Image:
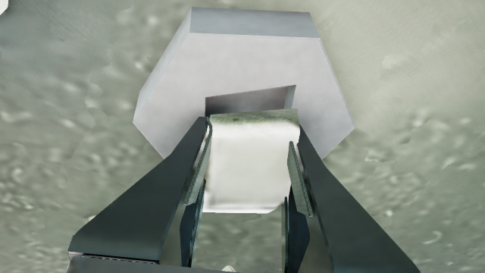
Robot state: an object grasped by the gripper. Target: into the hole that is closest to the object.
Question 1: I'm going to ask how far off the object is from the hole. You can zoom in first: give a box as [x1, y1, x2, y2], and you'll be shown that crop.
[180, 80, 350, 250]
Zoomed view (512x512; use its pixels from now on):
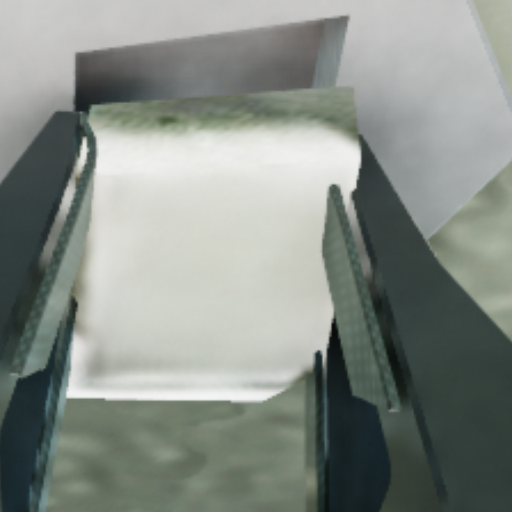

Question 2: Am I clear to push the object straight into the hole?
Not yet. Tilt the object's back end 6° to the right and 5° further from the camera, pivoting on its leading end. Then slide it straight in.
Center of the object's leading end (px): [209, 198]
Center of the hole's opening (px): [201, 138]
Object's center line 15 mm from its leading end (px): [203, 269]
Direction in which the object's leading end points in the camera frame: [0.06, -0.58, 0.81]
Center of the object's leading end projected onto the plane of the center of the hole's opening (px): [202, 140]
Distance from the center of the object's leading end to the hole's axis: 0.0004 m
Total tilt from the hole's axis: 8°
